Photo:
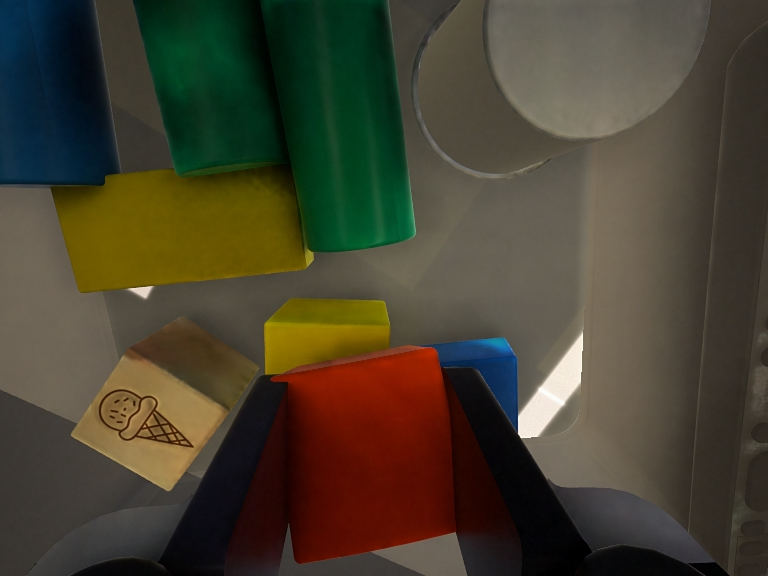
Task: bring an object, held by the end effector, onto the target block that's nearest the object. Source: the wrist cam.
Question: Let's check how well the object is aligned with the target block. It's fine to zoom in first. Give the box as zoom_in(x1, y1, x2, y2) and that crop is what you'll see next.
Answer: zoom_in(180, 196, 560, 576)
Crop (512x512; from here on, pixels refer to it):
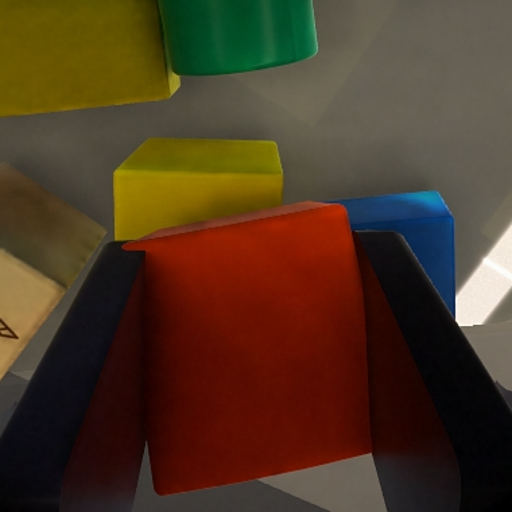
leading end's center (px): (249, 301)
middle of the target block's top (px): (197, 250)
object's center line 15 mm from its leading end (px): (247, 320)
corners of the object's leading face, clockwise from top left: (153, 229), (313, 199), (347, 374), (180, 409)
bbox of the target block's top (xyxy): [111, 170, 284, 324]
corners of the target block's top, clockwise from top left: (111, 170), (284, 175), (276, 324), (114, 321)
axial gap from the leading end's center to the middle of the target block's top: 7 mm
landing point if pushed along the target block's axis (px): (249, 279)
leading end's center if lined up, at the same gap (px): (192, 269)

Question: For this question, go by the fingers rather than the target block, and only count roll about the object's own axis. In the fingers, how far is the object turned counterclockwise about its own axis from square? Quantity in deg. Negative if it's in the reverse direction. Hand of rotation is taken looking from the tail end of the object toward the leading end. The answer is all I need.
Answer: 10

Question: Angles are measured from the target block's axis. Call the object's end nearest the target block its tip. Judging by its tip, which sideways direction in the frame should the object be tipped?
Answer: Left

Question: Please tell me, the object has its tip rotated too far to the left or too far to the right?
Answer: Too far to the right.

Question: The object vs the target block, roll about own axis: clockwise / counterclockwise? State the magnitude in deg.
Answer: 12 degrees counterclockwise

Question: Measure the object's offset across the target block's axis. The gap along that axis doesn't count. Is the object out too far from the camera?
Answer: Yes

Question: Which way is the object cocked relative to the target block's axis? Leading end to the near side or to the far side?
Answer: far side

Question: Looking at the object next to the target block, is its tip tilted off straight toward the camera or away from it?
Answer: Its tip is tilted off away from the camera.
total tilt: 21 degrees
